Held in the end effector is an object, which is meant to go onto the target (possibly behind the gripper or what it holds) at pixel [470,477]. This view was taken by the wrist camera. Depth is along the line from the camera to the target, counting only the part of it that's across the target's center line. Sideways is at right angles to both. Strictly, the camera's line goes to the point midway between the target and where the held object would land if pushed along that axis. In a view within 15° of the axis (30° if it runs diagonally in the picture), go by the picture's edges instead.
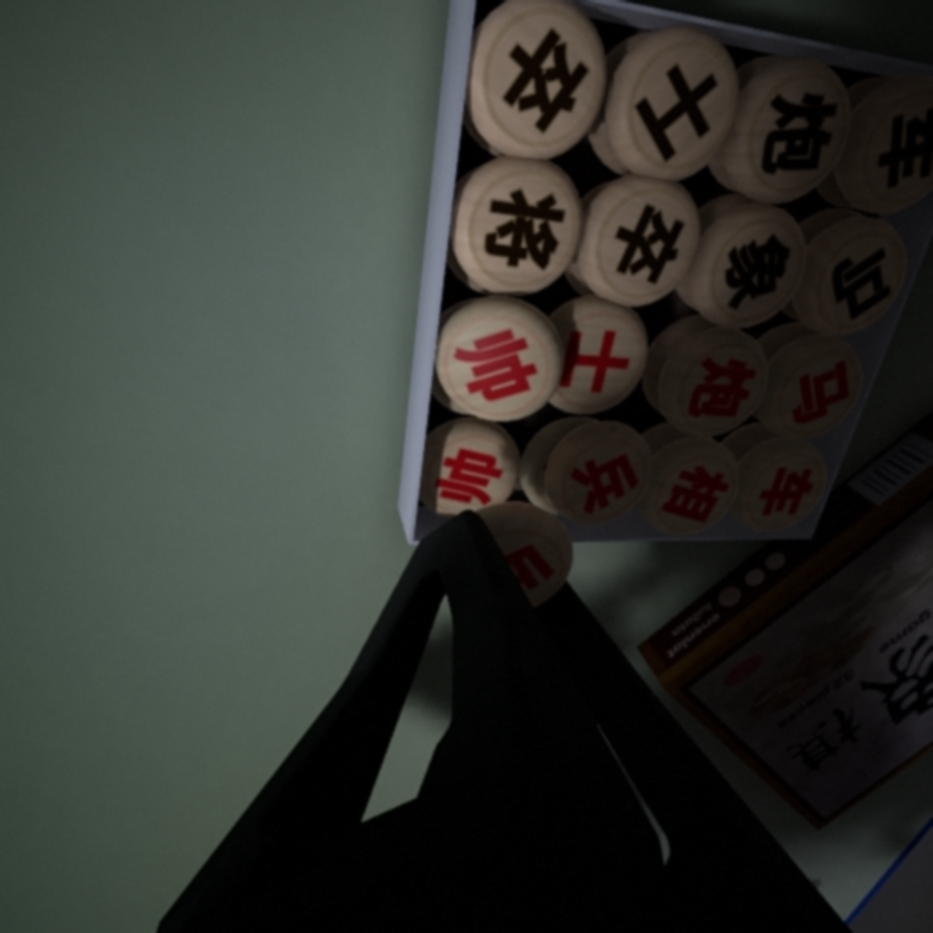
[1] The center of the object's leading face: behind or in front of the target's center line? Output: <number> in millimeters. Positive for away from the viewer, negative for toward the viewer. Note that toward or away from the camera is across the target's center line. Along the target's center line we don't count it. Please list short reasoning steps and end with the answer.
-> Leading end at [504, 546], target at [470, 477]
Gap along the axis ≈ 26.9 mm
Pushed straight on, it lands at [473, 485]
Its miss has a component of 8.8 px away from the viewer
Scale that way ≈ 3.57 px/mm
Offset = 8.8 / 3.57 = 2.5 mm
=> 2.5
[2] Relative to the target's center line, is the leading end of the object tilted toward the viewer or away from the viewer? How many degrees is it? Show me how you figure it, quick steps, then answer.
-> Leading end at [504, 546]
10 mm back along its center line: [512, 579]
If it were straight, that would be at [518, 574]
The difference has a component of 2.5 px away from the viewer
At about 3.99 px/mm, that's 2.5 / 3.99 = 0.6 mm
Its tail end leans asin(0.6 / 10) = 3° that way, so its leading end points toward the viewer
=> Toward, 3 degrees
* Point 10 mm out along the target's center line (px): [480, 497]
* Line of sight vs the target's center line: 31 degrees
